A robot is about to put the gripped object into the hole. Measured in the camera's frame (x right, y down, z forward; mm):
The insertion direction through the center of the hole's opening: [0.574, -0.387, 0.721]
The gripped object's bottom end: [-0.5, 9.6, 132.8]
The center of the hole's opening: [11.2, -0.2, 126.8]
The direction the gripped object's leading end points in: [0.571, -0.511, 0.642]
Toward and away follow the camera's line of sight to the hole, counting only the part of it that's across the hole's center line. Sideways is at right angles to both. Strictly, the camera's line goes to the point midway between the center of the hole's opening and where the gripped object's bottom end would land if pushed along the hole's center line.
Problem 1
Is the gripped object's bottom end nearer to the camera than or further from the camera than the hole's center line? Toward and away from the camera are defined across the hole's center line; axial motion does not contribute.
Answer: further
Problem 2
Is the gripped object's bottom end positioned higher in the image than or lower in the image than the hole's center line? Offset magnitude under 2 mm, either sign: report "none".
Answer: none
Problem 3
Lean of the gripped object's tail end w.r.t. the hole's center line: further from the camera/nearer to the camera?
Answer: further
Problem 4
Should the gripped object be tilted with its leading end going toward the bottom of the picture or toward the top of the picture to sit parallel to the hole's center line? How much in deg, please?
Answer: down, 5.6 degrees
